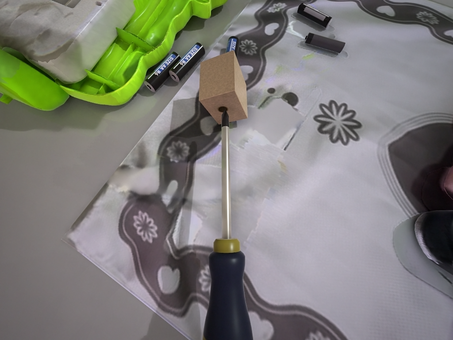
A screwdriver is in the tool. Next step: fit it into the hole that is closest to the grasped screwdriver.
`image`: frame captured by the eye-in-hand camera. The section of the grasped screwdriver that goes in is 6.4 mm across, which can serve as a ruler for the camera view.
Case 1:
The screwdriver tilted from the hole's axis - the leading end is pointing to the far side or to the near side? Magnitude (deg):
Far side, 3 deg
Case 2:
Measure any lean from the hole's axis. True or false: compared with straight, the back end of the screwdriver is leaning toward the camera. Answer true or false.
true
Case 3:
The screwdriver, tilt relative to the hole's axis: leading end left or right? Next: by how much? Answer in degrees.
0 deg
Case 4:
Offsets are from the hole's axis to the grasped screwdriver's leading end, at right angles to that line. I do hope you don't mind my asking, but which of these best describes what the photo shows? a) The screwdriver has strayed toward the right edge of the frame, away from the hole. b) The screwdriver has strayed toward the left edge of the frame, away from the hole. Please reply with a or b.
a
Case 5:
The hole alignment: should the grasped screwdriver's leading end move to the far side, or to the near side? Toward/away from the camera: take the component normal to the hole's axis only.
Far side
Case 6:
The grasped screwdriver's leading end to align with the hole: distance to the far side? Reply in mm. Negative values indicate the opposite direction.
+8.9
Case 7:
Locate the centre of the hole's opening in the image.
(222, 109)
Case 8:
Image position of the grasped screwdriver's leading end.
(225, 110)
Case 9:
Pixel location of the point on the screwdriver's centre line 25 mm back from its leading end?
(225, 137)
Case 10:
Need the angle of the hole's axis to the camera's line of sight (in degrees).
55 deg
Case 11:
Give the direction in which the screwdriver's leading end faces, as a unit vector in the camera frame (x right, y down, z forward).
[-0.01, -0.95, 0.31]
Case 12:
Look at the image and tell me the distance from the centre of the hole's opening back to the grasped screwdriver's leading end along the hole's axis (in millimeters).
7.4 mm
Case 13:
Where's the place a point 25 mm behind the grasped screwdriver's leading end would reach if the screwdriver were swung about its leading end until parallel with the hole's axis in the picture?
(225, 137)
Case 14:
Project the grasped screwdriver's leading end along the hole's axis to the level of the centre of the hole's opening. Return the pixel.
(225, 102)
